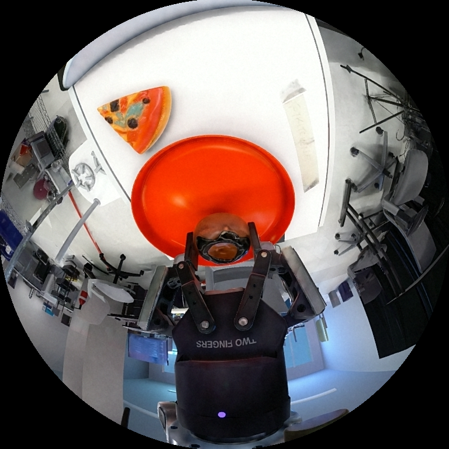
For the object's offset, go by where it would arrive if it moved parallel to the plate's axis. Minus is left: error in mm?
9 mm
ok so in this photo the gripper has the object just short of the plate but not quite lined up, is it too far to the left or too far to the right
too far to the right
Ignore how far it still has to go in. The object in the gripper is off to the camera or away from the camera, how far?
Away from the camera, 9 mm.
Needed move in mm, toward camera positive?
9 mm
